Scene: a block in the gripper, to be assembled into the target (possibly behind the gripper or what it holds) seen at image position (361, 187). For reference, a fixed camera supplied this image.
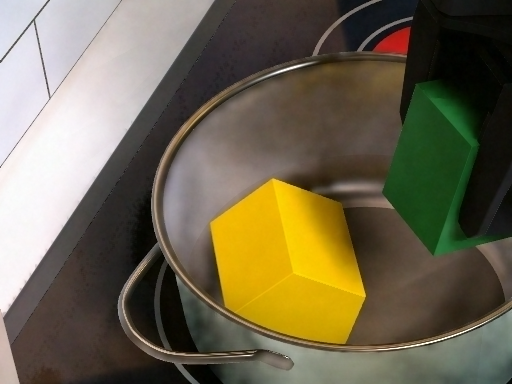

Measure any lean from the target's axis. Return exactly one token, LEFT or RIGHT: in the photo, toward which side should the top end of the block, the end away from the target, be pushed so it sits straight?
LEFT
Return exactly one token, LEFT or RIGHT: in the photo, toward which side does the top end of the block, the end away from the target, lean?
RIGHT
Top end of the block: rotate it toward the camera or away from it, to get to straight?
Toward
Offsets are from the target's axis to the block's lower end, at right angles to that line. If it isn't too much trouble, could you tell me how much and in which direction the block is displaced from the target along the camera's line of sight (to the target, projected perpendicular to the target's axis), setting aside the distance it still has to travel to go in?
20 mm toward the camera
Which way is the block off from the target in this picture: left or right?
right
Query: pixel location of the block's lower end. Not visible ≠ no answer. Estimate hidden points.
(464, 210)
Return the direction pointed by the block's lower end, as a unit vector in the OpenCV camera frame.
[-0.19, 0.75, 0.63]
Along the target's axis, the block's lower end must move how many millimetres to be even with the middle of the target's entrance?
12 mm
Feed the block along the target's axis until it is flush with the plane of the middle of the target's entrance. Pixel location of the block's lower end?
(463, 240)
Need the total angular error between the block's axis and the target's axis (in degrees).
15°
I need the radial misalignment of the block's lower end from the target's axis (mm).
35 mm
